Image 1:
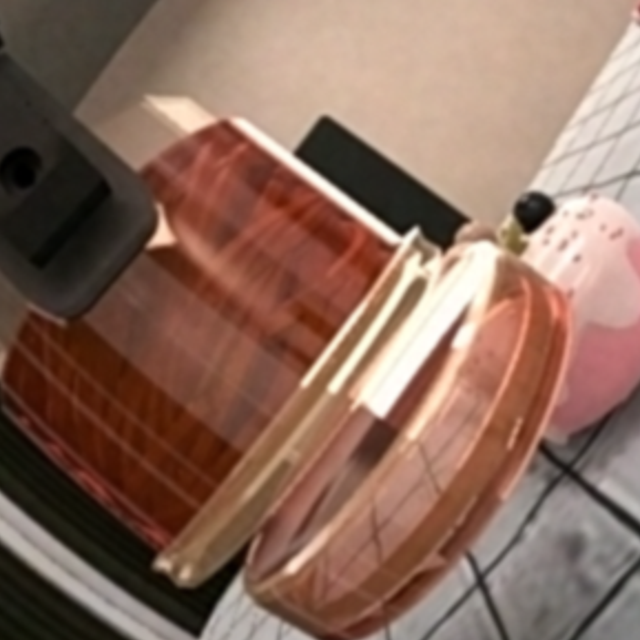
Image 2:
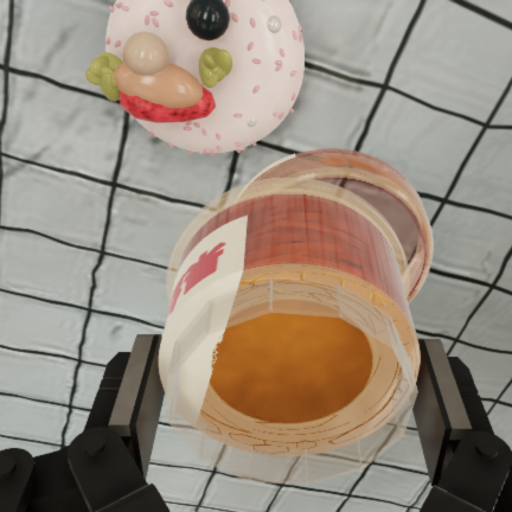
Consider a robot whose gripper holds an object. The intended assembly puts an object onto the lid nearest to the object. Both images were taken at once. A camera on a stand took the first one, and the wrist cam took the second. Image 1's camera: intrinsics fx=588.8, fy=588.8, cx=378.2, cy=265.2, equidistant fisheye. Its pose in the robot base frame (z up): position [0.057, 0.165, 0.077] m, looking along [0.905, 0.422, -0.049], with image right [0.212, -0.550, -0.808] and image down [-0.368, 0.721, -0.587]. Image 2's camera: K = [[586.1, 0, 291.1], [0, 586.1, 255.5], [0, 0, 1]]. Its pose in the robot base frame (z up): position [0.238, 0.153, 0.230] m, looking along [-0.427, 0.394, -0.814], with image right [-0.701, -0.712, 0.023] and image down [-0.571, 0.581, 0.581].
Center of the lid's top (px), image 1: (358,409)
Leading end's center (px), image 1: (310,418)
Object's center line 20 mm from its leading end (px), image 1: (230,355)
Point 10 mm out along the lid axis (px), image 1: (311,377)
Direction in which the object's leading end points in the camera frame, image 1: [0.78, 0.62, 0.03]
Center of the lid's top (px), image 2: (329,263)
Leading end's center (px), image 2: (288,281)
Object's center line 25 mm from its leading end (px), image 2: (289,327)
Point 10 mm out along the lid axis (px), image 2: (332,280)
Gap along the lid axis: 4.4 mm
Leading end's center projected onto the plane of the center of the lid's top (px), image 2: (288,274)
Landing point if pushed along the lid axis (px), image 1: (329,431)
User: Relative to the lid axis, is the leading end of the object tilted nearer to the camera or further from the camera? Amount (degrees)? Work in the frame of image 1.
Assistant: 0.6 degrees nearer
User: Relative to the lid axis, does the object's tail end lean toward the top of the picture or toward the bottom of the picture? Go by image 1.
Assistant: Up
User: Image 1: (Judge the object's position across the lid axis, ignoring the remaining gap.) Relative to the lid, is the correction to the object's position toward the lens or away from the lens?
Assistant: Toward the lens
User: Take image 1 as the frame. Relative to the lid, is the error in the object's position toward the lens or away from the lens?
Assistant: Away from the lens
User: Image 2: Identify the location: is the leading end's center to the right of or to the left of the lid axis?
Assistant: Left
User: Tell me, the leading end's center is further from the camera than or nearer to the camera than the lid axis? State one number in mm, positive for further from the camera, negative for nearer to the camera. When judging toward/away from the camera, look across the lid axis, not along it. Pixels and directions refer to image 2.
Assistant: 3.6
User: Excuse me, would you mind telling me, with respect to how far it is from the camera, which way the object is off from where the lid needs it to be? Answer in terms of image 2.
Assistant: Too far from the camera
